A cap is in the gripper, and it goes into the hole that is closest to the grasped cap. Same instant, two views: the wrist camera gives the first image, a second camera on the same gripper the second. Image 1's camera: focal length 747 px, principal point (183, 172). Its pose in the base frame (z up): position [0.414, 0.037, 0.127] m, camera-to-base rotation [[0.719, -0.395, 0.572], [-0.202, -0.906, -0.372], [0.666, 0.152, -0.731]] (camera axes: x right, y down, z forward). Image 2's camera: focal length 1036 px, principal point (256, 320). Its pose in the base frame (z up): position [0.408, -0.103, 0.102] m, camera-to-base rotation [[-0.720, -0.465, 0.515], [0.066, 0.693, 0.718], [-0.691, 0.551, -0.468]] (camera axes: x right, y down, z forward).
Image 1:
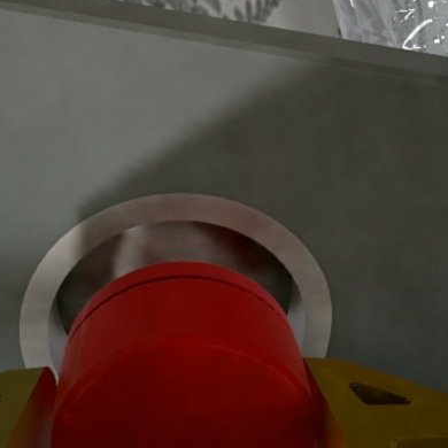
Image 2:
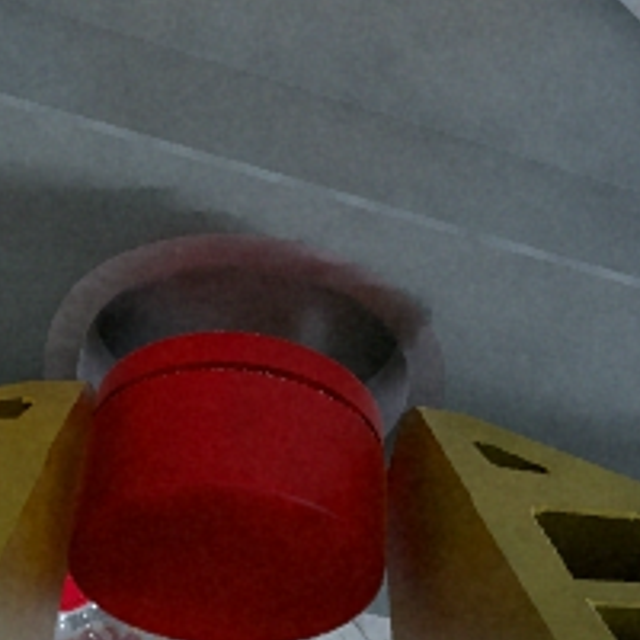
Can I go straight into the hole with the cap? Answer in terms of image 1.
Yes. It's lined up and straight, so slide it straight in.
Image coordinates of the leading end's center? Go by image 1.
(181, 362)
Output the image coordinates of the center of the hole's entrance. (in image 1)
(178, 337)
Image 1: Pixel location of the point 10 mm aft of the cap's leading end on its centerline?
(184, 415)
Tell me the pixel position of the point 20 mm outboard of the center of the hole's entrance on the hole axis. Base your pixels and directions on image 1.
(183, 442)
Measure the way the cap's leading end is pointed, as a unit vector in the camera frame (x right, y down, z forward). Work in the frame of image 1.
[-0.04, -0.36, 0.93]
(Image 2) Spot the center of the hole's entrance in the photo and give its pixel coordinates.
(240, 385)
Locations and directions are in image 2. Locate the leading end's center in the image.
(235, 429)
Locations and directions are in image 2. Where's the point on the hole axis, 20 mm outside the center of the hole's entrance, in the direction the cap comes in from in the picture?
(226, 553)
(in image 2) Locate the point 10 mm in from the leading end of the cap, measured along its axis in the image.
(227, 514)
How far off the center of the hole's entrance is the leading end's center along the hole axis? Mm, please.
5.7 mm
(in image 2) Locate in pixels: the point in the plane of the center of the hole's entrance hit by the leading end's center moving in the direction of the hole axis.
(238, 385)
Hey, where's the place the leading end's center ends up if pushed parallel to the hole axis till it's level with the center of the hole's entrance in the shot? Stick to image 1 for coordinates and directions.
(179, 336)
